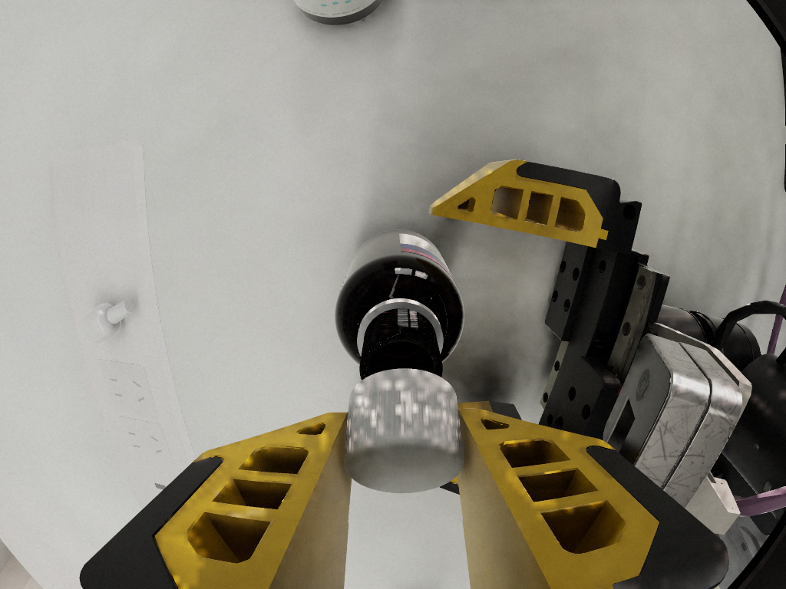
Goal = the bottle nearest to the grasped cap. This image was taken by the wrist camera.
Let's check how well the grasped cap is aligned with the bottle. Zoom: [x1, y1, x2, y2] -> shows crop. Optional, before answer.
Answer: [280, 300, 490, 510]
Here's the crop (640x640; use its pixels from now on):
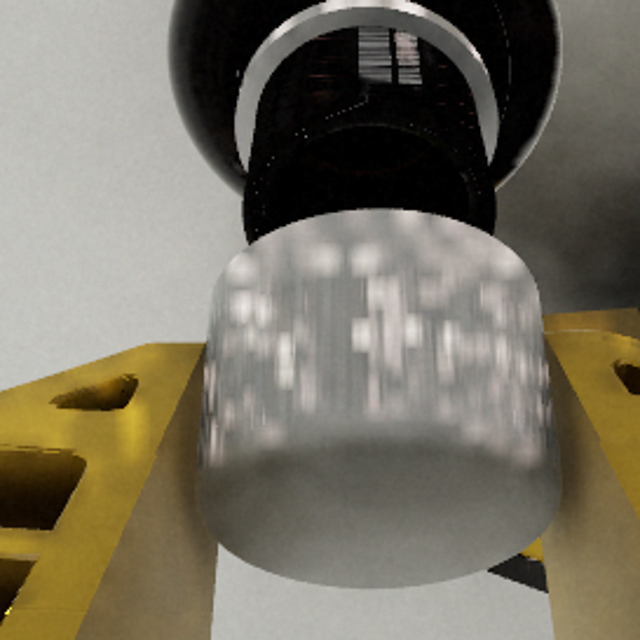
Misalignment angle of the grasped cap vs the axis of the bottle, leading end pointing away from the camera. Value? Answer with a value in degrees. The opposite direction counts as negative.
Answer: -18
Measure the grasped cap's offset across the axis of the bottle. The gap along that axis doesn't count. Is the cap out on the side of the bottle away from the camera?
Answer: Yes
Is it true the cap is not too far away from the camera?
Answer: No
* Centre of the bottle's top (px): [369, 215]
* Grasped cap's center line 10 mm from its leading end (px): [376, 416]
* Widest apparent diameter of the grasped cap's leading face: 329 px
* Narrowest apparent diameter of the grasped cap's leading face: 196 px
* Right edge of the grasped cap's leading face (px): [538, 309]
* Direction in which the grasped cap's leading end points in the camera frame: [0.00, -0.60, 0.80]
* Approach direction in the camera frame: [0.00, -0.33, 0.95]
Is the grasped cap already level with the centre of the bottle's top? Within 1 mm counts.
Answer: No
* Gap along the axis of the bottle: 12.1 mm
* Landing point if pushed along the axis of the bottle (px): [372, 241]
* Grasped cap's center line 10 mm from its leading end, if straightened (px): [376, 390]
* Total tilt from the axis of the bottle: 18°
